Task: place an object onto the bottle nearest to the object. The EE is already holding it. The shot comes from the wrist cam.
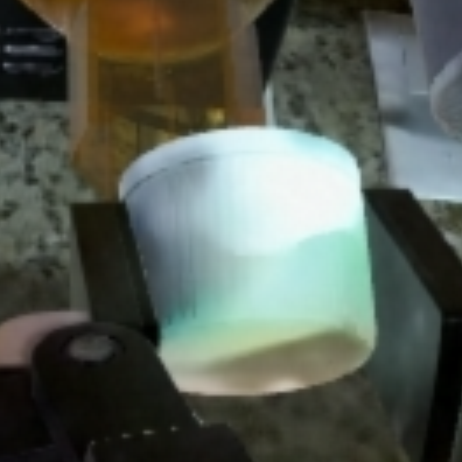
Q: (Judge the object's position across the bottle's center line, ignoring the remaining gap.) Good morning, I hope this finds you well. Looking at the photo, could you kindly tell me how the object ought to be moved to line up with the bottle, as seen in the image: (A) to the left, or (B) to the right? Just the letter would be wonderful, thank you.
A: A
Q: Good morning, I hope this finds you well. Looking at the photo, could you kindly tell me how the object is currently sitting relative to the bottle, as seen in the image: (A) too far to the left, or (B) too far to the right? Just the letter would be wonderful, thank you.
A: B
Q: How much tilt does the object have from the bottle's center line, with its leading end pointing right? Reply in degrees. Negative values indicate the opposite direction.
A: 1
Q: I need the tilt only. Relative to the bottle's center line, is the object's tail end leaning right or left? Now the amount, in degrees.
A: 1° left
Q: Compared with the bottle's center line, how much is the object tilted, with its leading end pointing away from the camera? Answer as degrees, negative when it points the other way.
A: -6
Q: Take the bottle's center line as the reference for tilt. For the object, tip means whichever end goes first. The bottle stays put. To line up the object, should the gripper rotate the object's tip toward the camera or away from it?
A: Rotate the tip 6° away from the camera.
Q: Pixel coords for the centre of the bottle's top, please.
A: (168, 157)
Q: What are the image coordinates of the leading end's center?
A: (238, 182)
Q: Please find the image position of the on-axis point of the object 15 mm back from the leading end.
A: (245, 289)
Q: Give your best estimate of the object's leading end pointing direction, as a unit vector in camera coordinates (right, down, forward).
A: [0.03, -0.91, 0.41]
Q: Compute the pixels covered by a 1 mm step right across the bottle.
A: 7.5
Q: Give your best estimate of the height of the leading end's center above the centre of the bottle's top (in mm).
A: 4.7
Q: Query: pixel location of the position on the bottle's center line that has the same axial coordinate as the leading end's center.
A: (170, 187)
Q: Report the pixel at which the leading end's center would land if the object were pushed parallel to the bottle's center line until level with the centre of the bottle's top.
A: (235, 153)
